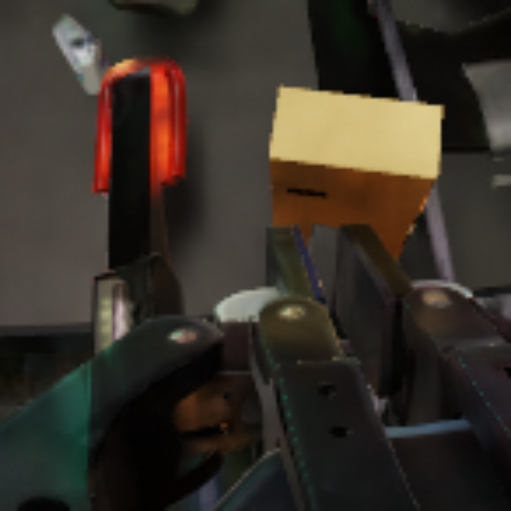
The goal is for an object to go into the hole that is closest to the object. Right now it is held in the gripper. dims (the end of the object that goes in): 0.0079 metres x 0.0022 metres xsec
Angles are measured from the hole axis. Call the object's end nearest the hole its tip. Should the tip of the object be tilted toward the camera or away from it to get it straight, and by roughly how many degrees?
Away from the camera, 13°
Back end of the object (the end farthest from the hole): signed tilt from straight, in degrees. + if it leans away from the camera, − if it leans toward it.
13°
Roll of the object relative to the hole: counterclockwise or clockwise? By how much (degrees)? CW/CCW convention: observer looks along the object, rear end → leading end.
Can't tell exactly from this view: probably between 16° clockwise and 31° counterclockwise. A closer look or another angle would help.
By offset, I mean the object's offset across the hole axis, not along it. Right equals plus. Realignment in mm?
-6.2 mm
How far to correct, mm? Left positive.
6.2 mm
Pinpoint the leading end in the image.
(329, 226)
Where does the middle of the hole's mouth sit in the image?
(307, 192)
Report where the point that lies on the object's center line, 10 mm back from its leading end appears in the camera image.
(321, 269)
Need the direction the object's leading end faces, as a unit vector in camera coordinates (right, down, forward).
[0.20, -0.96, 0.18]
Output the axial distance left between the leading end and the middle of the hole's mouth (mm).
7.2
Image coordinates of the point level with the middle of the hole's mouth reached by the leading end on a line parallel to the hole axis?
(333, 196)
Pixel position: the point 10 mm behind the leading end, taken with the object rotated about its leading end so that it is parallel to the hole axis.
(323, 268)
